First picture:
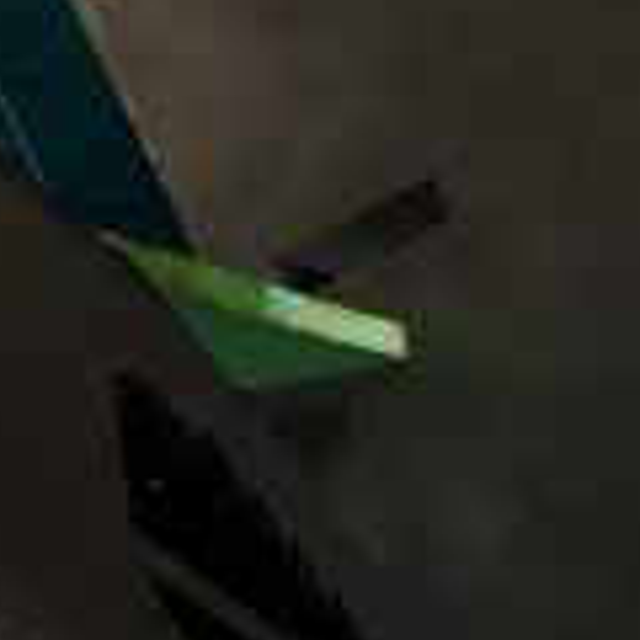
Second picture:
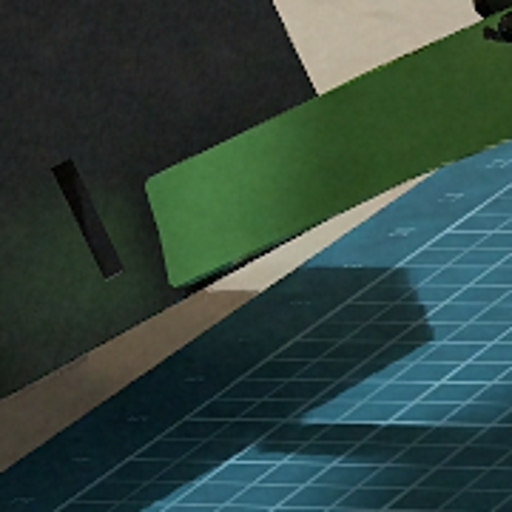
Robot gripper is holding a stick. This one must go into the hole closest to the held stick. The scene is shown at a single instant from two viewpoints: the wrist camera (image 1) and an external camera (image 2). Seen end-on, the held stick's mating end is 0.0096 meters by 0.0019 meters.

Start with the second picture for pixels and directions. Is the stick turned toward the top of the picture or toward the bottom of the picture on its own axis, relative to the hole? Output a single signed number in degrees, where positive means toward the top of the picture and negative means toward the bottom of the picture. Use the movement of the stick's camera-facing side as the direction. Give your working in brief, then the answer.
Across its leading end, its midline runs from (147, 181) to (178, 287)
Matched to the hole, that would run from (138, 184) to (188, 284)
So it's rolled about 15° toward the top of the picture
=> 15
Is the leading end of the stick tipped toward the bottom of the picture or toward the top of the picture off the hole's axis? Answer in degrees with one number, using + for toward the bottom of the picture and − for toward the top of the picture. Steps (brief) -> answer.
Leading end at (163, 234)
30 mm back along its center line: (409, 119)
If it were straight, that would be at (414, 124)
The difference has a component of 6.7 px toward the top of the picture
At about 12.45 px/mm, that's 6.7 / 12.45 = 0.5 mm
Its rear end leans asin(0.5 / 30) = 1° that way, so its leading end points toward the bottom of the picture
=> 1
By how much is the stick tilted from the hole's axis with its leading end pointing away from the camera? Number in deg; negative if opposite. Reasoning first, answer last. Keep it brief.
Leading end at (163, 234)
30 mm back along its center line: (409, 119)
If it were straight, that would be at (414, 124)
The difference has a component of 2.7 px nearer to the camera
At about 8.06 px/mm, that's 2.7 / 8.06 = 0.3 mm
Its rear end leans asin(0.3 / 30) = 1° that way, so its leading end points further from the camera
=> 1
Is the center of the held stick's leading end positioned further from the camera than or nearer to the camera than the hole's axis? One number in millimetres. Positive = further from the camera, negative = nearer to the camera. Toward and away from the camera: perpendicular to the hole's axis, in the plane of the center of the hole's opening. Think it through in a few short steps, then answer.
The second picture: leading end at (163, 234), hole at (88, 219)
The first picture: leading end at (330, 359), hole at (362, 238)
Let g be the gap along the axis, d the offset away from the second picture's camera, and s the offset downward in the second picture
s ≈ 3.6 mm
In the second picture it looks 5.2 mm out along the axis: 0.73 g + 0.68 d = 5.2
In the first picture it looks -0.4 mm out along the axis: 0.39 g - 0.6 d + 0.7 s = -0.4
Solving: g = 1.6 mm, d = 5.9 mm
=> 5.9
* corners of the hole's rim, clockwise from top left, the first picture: (273, 258), (433, 174), (453, 217), (291, 301)
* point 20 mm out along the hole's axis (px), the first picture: (205, 188)
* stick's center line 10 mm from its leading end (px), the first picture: (255, 341)
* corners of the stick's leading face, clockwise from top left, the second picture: (140, 182), (155, 180), (186, 286), (170, 288)
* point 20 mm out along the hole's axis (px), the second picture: (253, 146)
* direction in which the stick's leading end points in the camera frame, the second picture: [-0.65, 0.32, 0.68]
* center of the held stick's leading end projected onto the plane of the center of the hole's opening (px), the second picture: (150, 240)
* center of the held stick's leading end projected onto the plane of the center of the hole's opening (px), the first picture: (341, 362)
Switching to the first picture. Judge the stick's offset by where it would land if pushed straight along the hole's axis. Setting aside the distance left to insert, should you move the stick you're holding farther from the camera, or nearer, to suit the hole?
Farther
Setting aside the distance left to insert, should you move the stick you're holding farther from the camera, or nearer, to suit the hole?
Farther
